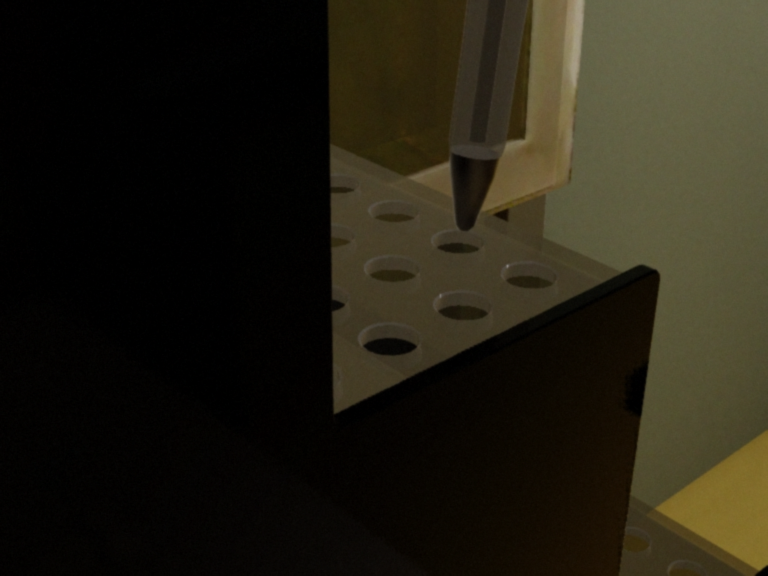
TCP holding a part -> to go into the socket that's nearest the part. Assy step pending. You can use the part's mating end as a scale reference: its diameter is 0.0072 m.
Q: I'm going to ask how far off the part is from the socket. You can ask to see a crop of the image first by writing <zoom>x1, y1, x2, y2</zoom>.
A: <zoom>280, 80, 620, 420</zoom>
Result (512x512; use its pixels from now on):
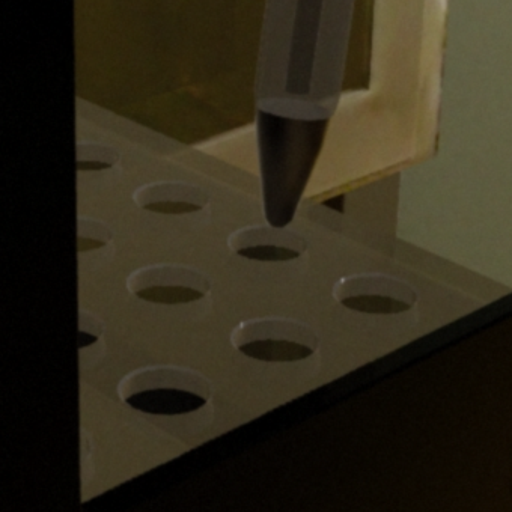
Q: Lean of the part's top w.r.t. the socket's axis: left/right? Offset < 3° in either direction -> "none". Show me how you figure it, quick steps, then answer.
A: Bottom at [276, 224]
20 mm back along its center line: [299, 68]
If it were straight, that would be at [281, 73]
The difference has a component of 18.2 px right
At about 8.37 px/mm, that's 18.2 / 8.37 = 2.2 mm
Its top leans asin(2.2 / 20) = 6° that way, so its bottom points left
So: Right
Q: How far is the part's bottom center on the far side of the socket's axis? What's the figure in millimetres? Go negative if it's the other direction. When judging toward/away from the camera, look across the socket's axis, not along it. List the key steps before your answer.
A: Bottom at [276, 224], socket at [276, 339]
Gap along the axis ≈ 16.2 mm
Pushed straight in, it lands at [273, 337]
Its miss has a component of 1.8 px away from the camera
Scale that way ≈ 3.85 px/mm
Offset = 1.8 / 3.85 = 0.5 mm
So: 0.5
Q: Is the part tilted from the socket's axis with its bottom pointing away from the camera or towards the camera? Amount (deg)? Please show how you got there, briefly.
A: If it were straight, the part would be seen about 64° from end-on
It's seen about 72° from end-on
Its top leans 72 - 64 = 8° away from the camera, so its bottom points towards the camera
So: Towards, 8°
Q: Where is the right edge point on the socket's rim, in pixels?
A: [319, 340]
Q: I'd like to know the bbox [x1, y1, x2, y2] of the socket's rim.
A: [234, 318, 318, 360]
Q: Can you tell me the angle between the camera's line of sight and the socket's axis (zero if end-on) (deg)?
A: 60°
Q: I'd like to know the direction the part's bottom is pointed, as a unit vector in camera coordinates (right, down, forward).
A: [-0.11, 0.92, 0.37]
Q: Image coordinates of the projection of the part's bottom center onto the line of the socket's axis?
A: [279, 226]
